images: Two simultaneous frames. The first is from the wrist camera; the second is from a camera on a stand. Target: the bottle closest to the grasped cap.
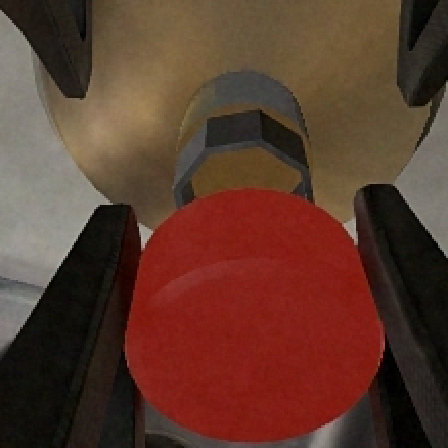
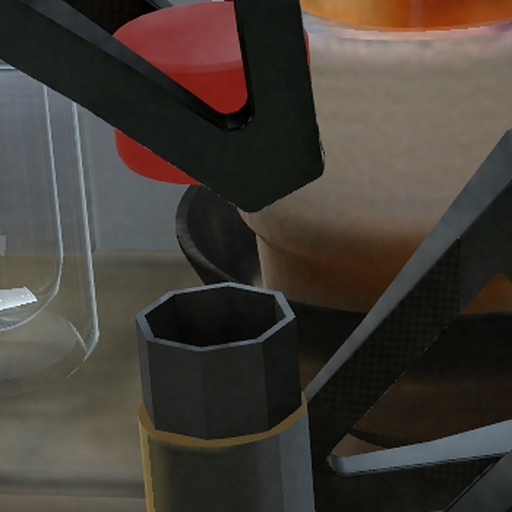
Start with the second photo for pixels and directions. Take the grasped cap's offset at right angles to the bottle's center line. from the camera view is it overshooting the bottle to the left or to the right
to the right
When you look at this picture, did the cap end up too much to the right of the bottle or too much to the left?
right
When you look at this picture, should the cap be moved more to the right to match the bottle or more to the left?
left
